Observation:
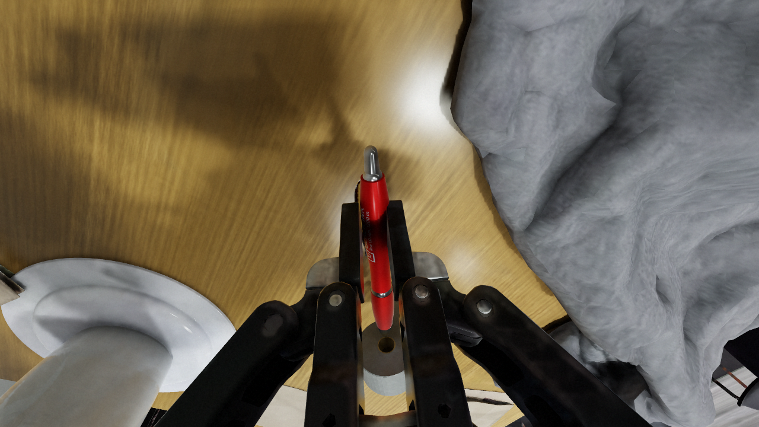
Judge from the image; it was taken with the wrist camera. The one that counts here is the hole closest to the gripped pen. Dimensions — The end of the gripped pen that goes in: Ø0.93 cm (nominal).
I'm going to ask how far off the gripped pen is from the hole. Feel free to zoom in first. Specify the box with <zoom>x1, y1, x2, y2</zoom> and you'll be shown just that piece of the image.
<zoom>330, 280, 430, 380</zoom>
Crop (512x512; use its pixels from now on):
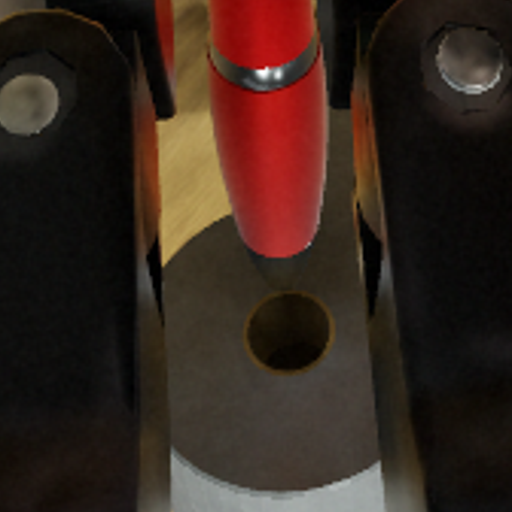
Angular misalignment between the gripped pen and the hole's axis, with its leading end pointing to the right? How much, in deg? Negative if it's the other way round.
-3
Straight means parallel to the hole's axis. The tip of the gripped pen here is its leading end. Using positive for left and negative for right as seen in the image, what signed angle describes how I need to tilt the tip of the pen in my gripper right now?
-3°
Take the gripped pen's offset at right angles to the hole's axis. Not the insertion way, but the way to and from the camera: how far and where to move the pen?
4.7 mm closer to the camera
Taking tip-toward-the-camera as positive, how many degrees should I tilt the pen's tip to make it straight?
8 degrees
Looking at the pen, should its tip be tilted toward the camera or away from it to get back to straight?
toward
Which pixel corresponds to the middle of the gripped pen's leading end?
(282, 277)
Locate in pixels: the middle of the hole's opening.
(288, 331)
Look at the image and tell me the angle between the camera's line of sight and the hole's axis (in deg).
33 degrees
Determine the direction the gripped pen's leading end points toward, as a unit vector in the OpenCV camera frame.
[0.05, 0.78, 0.62]
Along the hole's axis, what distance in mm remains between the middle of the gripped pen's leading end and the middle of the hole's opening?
4.6 mm
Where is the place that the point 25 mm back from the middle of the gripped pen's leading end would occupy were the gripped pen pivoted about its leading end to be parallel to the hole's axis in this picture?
(259, 153)
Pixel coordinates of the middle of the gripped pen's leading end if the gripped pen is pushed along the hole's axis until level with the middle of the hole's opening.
(286, 299)
